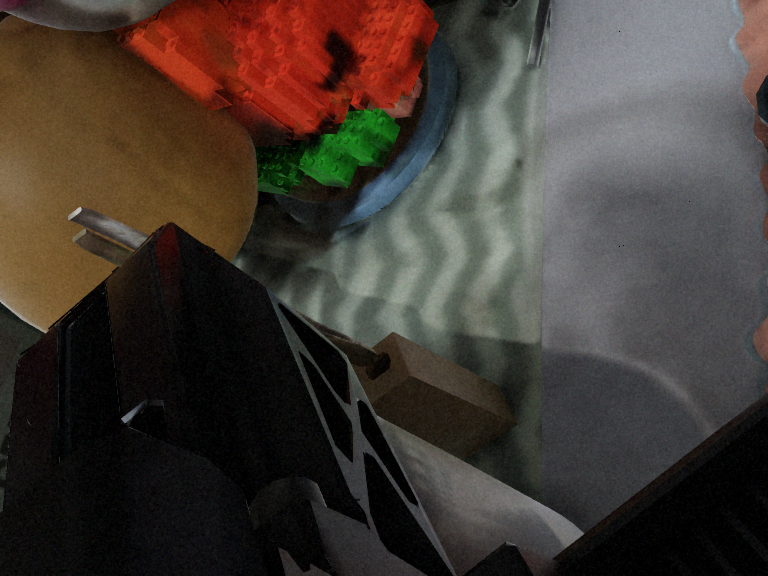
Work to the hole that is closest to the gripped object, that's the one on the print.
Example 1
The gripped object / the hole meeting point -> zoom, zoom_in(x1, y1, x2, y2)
zoom_in(290, 310, 400, 420)
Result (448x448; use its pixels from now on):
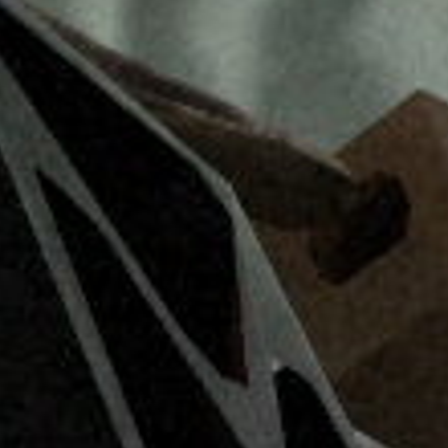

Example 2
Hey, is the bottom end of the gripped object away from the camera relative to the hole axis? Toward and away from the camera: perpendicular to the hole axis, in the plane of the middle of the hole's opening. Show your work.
Leading end at (334, 207), hole at (358, 227)
Gap along the axis ≈ 0.4 mm
Pushed straight in, it lands at (338, 209)
Its miss has a component of 25.6 px away from the camera
Scale that way ≈ 12.25 px/mm
Offset = 25.6 / 12.25 = 2.1 mm
Final answer: Yes

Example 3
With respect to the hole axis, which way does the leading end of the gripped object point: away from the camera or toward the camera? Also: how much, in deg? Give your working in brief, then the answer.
If it were straight, the gripped object would be seen about 42° from end-on
It's seen about 30° from end-on
Its rear end leans 42 - 30 = 12° toward the camera, so its leading end points away from the camera
Final answer: Away, 12°

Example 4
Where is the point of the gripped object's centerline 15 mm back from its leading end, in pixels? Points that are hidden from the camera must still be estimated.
(213, 150)

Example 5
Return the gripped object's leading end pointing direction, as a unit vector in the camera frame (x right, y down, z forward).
[0.44, 0.30, 0.85]

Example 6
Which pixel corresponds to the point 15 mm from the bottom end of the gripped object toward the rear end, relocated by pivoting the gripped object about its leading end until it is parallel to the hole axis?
(172, 135)

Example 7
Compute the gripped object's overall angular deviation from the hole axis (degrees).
12°
